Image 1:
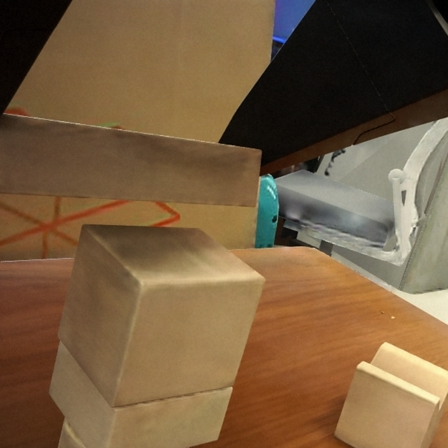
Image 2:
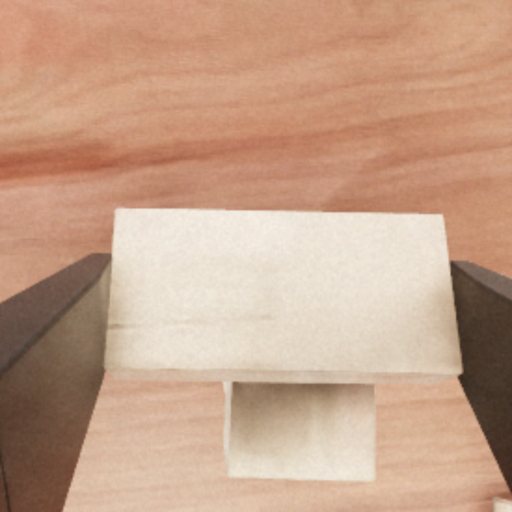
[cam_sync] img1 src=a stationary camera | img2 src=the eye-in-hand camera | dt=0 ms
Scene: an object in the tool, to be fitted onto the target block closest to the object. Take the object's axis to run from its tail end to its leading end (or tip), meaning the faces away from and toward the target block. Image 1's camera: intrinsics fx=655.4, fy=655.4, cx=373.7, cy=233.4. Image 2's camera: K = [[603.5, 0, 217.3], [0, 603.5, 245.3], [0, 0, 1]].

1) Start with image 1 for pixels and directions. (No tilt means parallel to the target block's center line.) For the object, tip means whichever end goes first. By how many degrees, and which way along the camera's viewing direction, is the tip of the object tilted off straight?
11° toward the camera

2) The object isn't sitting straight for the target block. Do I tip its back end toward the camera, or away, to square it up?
Toward

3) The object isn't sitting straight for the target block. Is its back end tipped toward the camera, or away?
Away

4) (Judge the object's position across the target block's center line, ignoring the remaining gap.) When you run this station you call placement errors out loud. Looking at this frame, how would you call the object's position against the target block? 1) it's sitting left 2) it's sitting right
1

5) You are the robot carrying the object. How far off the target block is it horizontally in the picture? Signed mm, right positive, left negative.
-15.9 mm

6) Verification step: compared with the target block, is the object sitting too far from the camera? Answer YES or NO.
YES

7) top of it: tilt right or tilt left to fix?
right
